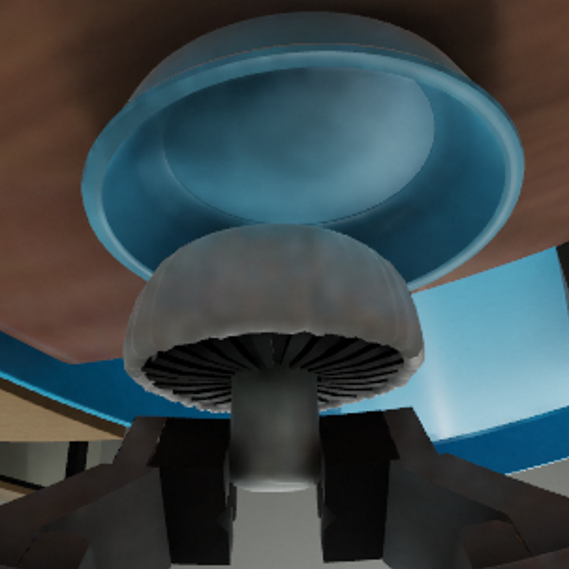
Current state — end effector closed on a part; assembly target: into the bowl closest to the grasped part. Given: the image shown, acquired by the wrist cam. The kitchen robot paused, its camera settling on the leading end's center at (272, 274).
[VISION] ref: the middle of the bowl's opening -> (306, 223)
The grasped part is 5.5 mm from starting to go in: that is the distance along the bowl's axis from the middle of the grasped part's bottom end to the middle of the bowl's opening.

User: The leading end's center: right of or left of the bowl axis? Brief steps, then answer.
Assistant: Leading end at (272, 274), bowl at (306, 223)
Gap along the axis ≈ 5.5 mm
Pushed straight in, it lands at (272, 246)
Its miss has a component of 35.4 px left
Scale that way ≈ 5.97 px/mm
Offset = 35.4 / 5.97 = 5.9 mm
=> Left

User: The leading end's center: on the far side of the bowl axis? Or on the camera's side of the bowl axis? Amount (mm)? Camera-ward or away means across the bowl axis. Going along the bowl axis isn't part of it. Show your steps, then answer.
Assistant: Leading end at (272, 274), bowl at (306, 223)
Gap along the axis ≈ 5.5 mm
Pushed straight in, it lands at (272, 246)
Its miss has a component of 21.1 px away from the camera
Scale that way ≈ 3.12 px/mm
Offset = 21.1 / 3.12 = 6.8 mm
=> 6.8 mm to the far side

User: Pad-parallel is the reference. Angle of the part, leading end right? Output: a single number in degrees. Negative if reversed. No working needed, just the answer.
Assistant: 0

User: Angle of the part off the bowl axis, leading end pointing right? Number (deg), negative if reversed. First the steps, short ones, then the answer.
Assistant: Leading end at (272, 274)
30 mm back along its center line: (275, 451)
If it were straight, that would be at (275, 451)
The difference has a component of 0.0 px right
At about 7.0 px/mm, that's 0.0 / 7.0 = 0.0 mm
Its back end leans asin(0.0 / 30) = 0° that way
=> 0
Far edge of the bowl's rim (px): (305, 308)
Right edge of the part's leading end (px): (379, 267)
